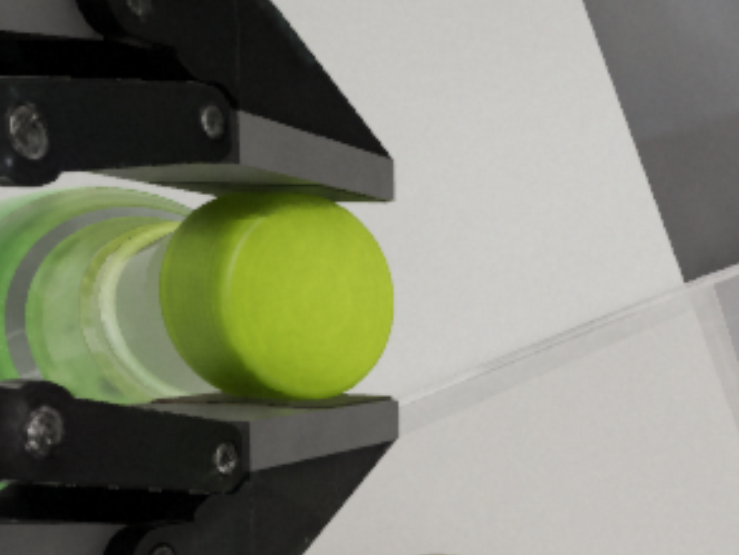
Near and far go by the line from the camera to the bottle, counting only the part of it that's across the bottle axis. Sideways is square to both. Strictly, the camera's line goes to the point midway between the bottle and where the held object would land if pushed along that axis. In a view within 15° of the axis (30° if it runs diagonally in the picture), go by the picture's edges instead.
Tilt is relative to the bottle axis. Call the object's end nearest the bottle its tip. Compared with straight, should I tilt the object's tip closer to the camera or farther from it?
Farther from the camera.

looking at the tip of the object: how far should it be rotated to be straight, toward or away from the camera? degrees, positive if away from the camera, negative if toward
+5.6°

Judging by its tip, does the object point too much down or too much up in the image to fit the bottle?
up

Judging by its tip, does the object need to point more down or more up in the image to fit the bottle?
down

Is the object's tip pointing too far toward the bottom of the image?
No
